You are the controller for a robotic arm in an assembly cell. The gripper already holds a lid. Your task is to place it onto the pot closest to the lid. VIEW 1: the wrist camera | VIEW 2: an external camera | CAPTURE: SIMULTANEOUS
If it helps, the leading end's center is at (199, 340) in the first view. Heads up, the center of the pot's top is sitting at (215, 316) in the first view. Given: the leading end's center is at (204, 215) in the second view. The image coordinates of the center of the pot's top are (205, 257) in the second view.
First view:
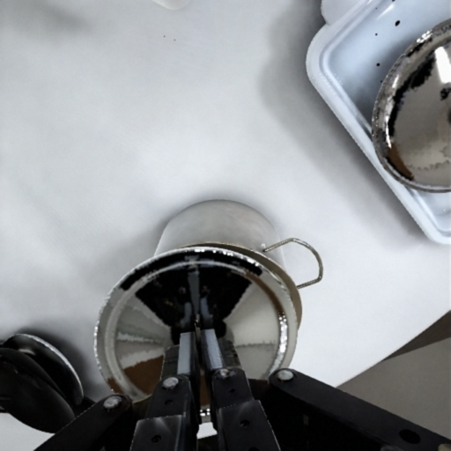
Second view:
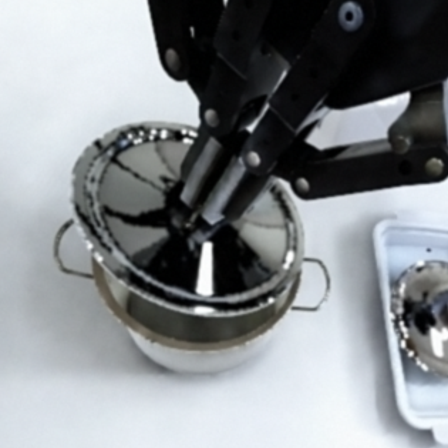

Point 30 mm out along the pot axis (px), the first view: (211, 359)
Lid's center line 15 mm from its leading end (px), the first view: (200, 360)
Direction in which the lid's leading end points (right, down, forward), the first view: [-0.12, -0.28, 0.95]
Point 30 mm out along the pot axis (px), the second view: (206, 224)
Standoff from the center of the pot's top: 23.6 mm
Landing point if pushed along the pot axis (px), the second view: (204, 242)
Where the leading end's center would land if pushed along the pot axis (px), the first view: (203, 308)
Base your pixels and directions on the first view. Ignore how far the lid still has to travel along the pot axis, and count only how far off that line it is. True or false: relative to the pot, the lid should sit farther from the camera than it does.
True
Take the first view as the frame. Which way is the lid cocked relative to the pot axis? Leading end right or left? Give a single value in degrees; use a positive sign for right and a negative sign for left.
-7.4
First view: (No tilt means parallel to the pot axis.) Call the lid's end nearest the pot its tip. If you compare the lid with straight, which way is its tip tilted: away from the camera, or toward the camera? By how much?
Away from the camera, 12.5 degrees
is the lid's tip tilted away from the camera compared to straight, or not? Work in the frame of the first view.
yes
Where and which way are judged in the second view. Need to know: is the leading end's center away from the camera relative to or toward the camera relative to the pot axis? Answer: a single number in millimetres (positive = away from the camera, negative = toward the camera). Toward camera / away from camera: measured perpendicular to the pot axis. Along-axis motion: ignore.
8.9
